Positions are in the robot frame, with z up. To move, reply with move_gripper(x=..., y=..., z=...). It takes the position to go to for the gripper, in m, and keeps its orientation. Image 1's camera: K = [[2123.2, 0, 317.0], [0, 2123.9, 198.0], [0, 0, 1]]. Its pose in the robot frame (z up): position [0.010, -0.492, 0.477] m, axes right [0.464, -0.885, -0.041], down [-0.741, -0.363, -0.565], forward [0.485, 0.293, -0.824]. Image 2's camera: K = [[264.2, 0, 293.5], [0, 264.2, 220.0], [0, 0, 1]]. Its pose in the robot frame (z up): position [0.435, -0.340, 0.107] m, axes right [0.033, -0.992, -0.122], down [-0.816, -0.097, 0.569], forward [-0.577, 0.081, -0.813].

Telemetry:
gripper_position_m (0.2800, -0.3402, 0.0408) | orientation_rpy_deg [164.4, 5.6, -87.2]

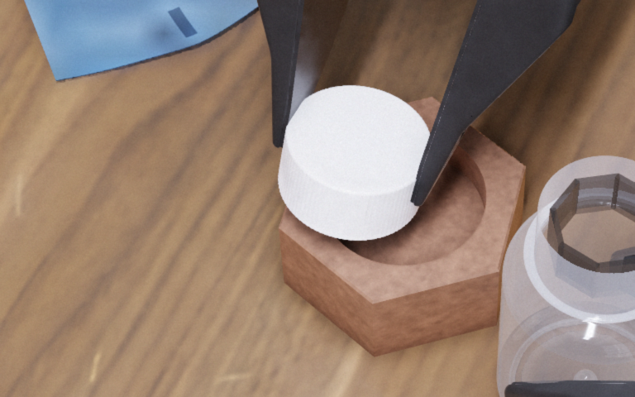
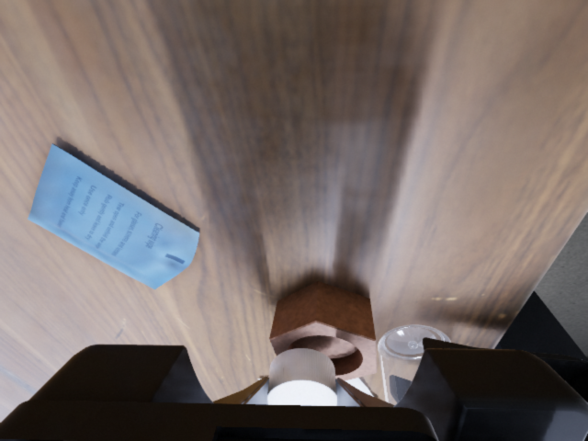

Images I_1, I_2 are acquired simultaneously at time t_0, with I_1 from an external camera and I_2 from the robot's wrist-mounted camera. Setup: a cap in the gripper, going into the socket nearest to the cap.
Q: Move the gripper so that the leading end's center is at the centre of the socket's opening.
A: move_gripper(x=0.2866, y=-0.3519, z=0.0349)
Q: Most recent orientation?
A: [164.4, 5.6, -87.2]
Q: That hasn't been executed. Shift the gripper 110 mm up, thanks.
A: move_gripper(x=0.2800, y=-0.3402, z=0.1508)
